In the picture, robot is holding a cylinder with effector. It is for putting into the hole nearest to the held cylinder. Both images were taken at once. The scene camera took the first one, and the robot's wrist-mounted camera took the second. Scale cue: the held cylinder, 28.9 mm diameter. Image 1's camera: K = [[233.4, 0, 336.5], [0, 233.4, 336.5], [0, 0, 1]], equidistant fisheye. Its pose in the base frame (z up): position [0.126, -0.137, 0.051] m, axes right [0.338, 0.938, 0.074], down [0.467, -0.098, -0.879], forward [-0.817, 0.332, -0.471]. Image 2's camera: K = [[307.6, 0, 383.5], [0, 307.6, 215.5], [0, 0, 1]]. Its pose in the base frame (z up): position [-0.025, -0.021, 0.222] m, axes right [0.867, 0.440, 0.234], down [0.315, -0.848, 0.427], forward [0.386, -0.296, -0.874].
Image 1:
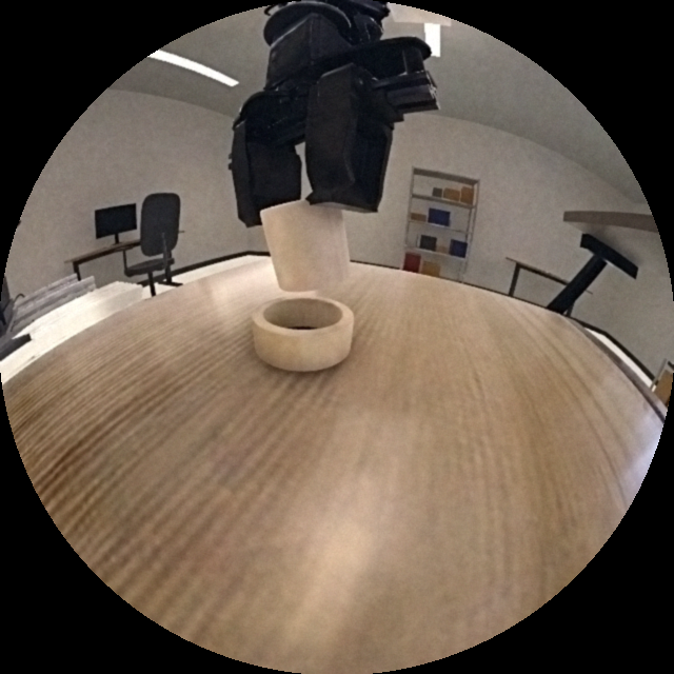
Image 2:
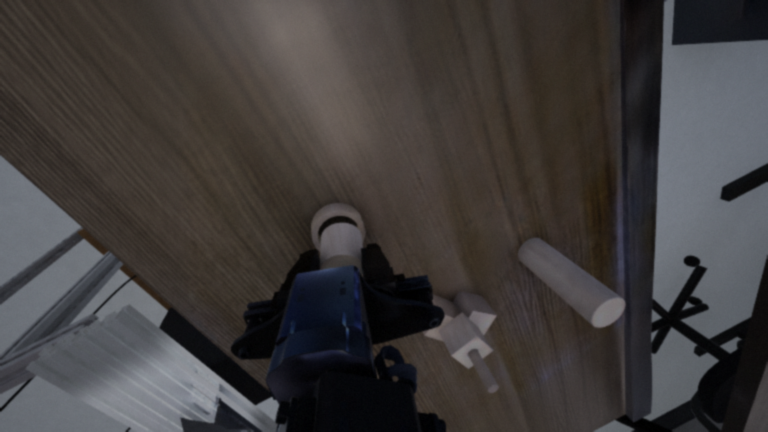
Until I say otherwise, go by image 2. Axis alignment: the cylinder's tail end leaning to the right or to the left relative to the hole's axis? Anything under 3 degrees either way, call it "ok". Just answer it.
left
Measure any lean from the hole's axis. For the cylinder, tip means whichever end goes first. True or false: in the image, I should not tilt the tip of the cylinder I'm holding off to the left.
False
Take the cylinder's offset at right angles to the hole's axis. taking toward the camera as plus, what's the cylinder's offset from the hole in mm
+5.0 mm
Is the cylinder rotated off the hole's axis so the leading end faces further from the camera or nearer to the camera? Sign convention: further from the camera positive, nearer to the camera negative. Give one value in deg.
-12
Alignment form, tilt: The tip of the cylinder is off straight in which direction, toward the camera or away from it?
The tip is off straight by 12° toward the camera.
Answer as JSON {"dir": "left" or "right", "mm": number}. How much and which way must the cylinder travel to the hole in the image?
{"dir": "left", "mm": 1.2}
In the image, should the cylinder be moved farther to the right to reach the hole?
No
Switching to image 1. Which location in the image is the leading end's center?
[314, 277]
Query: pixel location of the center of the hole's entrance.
[303, 311]
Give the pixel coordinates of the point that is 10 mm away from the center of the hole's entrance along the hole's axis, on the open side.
[303, 287]
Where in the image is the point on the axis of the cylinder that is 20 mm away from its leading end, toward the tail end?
[304, 227]
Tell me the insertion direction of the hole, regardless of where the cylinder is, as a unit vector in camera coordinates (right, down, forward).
[-0.07, 0.88, 0.47]
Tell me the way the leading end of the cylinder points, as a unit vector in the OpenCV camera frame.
[0.16, 0.82, 0.55]
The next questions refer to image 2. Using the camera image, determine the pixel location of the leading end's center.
[341, 237]
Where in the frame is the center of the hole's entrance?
[339, 235]
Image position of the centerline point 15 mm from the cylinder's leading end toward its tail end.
[342, 252]
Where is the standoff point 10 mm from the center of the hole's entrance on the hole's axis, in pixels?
[340, 241]
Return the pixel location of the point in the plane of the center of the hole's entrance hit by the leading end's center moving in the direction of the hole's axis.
[339, 229]
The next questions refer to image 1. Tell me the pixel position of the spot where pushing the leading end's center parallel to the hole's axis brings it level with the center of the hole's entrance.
[313, 308]
